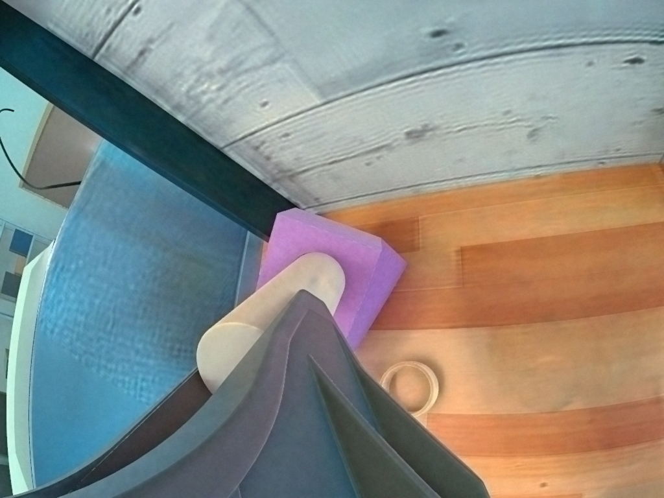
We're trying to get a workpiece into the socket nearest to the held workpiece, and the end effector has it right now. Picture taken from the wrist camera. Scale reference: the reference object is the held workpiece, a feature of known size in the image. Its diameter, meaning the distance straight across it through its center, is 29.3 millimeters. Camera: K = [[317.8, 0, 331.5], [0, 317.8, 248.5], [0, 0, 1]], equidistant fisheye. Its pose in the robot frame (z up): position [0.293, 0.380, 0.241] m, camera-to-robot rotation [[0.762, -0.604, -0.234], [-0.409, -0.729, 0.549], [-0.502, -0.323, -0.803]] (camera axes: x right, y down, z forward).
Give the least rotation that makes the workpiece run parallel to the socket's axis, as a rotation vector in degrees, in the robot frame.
[2, 0, 0]
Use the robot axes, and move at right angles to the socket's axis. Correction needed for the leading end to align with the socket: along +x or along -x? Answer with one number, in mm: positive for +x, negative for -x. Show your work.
Move right ≈ -1.3 mm, along [0.77, -0.50, -0.40]
Move toward the bottom of the picture ≈ 1.1 mm, along [-0.64, -0.60, -0.48]
x: -1.3 × 0.77 + 1.1 × -0.64 = -1.7 mm
Final answer: -1.7
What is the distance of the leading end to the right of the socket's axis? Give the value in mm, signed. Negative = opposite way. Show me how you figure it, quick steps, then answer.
Leading end at (316, 280), socket at (315, 280)
Gap along the axis ≈ 2.0 mm
Pushed straight in, it lands at (317, 278)
Its miss has a component of 2.6 px right
Scale that way ≈ 1.9 px/mm
Offset = 2.6 / 1.9 = 1.4 mm
Final answer: 1.4
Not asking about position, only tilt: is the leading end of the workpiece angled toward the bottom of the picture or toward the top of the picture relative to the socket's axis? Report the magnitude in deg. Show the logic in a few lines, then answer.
Leading end at (316, 280)
10 mm back along its center line: (312, 285)
If it were straight, that would be at (313, 286)
The difference has a component of 0.5 px toward the top of the picture
At about 1.96 px/mm, that's 0.5 / 1.96 = 0.3 mm
Its rear end leans asin(0.3 / 10) = 2° that way, so its leading end points toward the bottom of the picture
Final answer: 2 degrees down
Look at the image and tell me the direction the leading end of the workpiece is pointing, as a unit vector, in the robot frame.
[0.00, 0.60, -0.80]
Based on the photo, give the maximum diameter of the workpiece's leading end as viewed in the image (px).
57
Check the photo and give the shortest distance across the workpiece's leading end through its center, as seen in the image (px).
53
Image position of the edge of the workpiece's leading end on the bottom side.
(317, 306)
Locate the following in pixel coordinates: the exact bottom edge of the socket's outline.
(315, 307)
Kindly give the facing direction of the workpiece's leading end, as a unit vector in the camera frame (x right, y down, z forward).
[0.16, -0.18, 0.97]
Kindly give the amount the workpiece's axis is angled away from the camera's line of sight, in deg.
20
